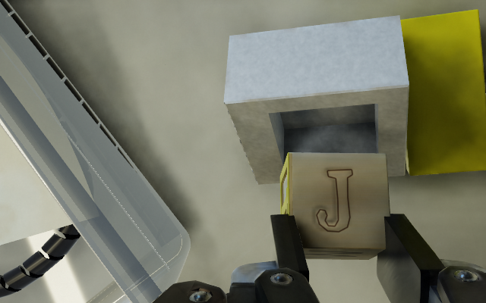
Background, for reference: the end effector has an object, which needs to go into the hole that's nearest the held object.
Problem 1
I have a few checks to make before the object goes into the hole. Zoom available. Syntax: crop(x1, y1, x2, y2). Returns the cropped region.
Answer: crop(210, 30, 480, 300)
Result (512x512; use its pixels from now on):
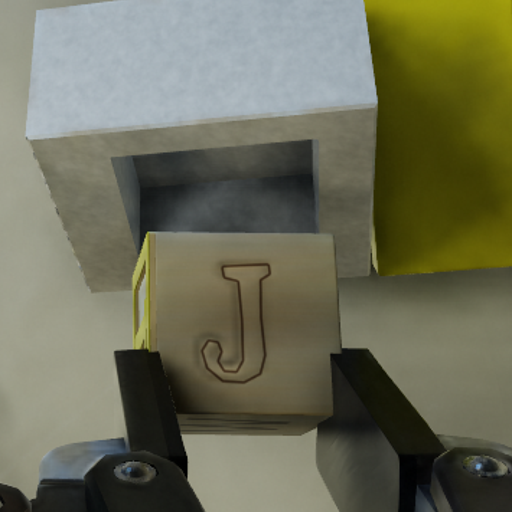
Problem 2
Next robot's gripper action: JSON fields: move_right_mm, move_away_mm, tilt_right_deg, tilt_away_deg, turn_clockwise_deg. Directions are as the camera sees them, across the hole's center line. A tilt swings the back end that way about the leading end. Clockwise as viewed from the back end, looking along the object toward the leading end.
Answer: {"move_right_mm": -0.7, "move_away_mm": 3.1, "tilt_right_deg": 0, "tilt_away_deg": -15, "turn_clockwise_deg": -13}
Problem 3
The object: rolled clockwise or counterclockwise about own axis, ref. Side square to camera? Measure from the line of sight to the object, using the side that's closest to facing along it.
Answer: Clockwise
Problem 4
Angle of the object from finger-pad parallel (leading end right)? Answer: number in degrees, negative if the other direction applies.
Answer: 2
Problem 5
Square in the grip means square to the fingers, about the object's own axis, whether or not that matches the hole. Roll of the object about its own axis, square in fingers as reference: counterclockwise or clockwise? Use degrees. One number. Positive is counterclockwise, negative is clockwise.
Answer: 1
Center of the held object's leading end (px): [226, 256]
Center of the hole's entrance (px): [220, 204]
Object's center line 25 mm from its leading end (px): [231, 400]
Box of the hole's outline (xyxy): [107, 138, 321, 259]
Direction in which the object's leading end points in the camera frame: [0.01, -0.95, 0.30]
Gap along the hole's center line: 13 mm
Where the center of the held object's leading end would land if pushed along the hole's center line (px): [223, 195]
